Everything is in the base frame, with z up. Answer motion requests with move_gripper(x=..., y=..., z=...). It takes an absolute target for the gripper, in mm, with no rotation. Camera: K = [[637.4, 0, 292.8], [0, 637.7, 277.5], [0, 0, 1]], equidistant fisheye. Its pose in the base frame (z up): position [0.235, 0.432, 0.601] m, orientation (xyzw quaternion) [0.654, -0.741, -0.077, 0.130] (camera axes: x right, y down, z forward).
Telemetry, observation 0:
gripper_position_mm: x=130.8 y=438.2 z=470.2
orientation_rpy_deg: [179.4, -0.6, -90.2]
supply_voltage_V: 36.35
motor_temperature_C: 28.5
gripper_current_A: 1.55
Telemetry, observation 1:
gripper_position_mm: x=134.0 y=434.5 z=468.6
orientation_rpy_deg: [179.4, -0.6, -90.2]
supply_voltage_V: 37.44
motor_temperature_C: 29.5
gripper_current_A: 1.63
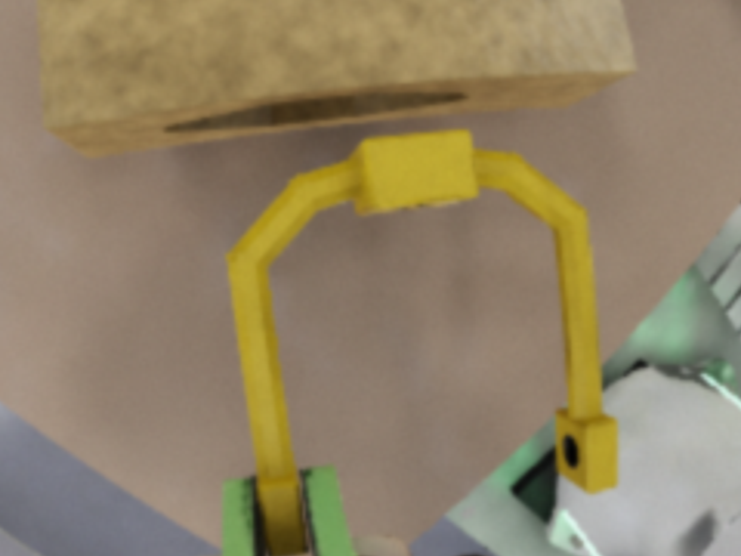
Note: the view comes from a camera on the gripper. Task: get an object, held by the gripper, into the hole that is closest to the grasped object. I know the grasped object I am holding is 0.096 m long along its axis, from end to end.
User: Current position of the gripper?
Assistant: x=134.0 y=434.5 z=468.6
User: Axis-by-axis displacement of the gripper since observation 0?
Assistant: x=3.2 y=-3.7 z=-1.6
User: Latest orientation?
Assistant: [179.4, -0.6, -90.2]
